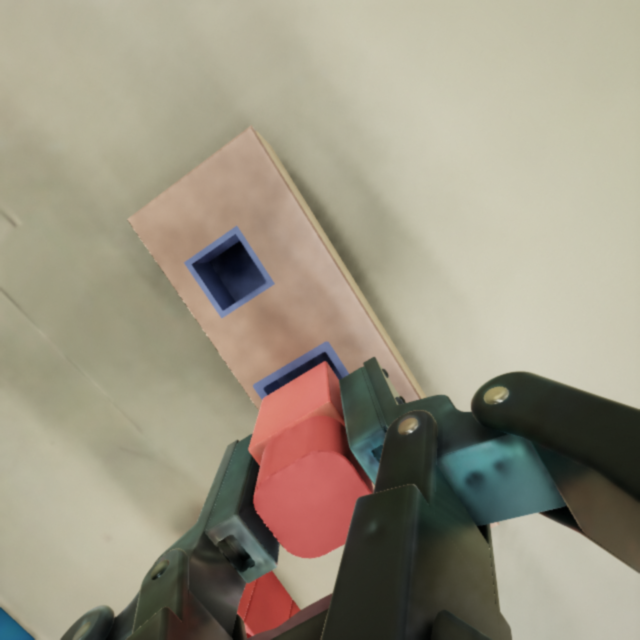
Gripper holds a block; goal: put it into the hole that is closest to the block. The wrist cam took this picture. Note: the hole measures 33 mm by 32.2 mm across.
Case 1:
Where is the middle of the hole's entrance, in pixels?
(314, 401)
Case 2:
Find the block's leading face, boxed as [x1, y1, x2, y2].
[261, 360, 365, 456]
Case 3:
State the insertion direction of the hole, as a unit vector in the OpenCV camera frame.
[0.10, -0.20, 0.97]
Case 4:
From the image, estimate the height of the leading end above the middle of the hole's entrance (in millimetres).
5.0
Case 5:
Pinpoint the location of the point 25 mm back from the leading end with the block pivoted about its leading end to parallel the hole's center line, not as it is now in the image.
(306, 440)
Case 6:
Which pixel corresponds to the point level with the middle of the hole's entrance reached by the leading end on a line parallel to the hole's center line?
(315, 404)
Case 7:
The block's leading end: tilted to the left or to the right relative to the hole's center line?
Left
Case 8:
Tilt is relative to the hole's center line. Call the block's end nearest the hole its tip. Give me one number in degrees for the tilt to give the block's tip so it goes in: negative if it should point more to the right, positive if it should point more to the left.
-7.0°
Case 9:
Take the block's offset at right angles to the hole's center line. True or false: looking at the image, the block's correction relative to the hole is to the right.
False
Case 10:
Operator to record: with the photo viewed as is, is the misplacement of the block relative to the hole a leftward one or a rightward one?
Rightward
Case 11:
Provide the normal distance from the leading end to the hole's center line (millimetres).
1.7
